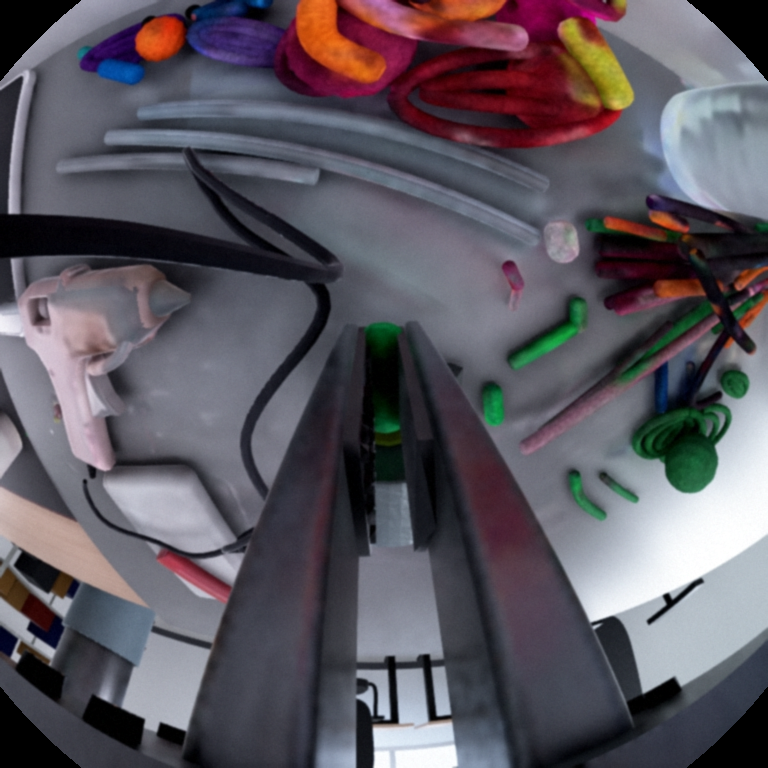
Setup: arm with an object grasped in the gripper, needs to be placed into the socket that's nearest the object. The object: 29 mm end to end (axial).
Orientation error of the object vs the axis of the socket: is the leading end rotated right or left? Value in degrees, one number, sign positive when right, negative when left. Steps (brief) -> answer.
Leading end at (385, 427)
20 mm back along its center line: (383, 358)
If it were straight, that would be at (385, 360)
The difference has a component of 2.2 px left
At about 4.03 px/mm, that's 2.2 / 4.03 = 0.5 mm
Its tail end leans asin(0.5 / 20) = 1° that way, so its leading end points right
Answer: 1
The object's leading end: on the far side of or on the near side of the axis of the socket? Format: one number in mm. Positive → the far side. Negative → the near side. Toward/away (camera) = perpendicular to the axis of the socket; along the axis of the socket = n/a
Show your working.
Leading end at (385, 427), socket at (386, 425)
Gap along the axis ≈ 6.7 mm
Pushed straight in, it lands at (386, 446)
Its miss has a component of 20.6 px to the near side
Scale that way ≈ 2.01 px/mm
Offset = 20.6 / 2.01 = 10.2 mm
Answer: -10.2
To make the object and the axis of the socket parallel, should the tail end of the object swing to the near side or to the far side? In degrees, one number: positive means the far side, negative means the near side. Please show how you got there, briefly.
If it were straight, the object would be seen about 54° from end-on
It's seen about 59° from end-on
Its tail end leans 59 - 54 = 5° to the far side, so its leading end points to the near side
Answer: -5
